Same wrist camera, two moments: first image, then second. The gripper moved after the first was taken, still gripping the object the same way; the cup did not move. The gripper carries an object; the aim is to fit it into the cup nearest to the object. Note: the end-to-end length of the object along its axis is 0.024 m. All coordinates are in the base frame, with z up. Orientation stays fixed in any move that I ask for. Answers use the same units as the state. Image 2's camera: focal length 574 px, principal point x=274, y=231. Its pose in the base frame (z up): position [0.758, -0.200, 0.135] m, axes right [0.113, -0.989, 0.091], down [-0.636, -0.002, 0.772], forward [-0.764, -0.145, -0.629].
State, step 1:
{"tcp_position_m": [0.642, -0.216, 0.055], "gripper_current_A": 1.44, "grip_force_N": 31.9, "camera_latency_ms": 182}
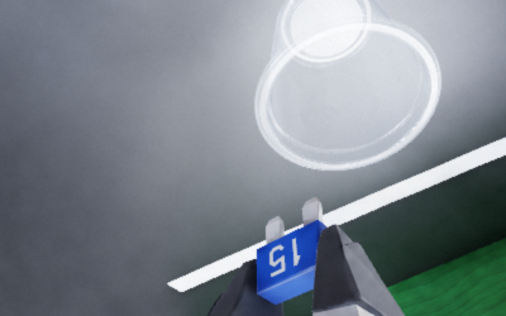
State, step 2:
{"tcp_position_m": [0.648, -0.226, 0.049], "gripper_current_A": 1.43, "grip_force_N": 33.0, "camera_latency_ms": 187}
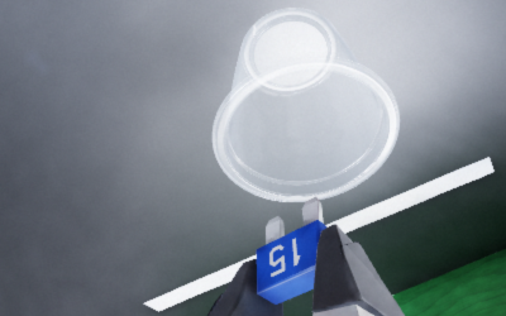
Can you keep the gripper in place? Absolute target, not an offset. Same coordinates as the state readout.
[0.648, -0.226, 0.049]

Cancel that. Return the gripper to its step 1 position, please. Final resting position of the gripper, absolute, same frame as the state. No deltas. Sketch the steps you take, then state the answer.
Now at [0.648, -0.226, 0.049]
Move by [-0.006, 0.010, 0.006]
x: 0.648 - 0.006 = 0.642
y: -0.226 + 0.010 = -0.216
z: 0.049 + 0.006 = 0.055
=> [0.642, -0.216, 0.055]
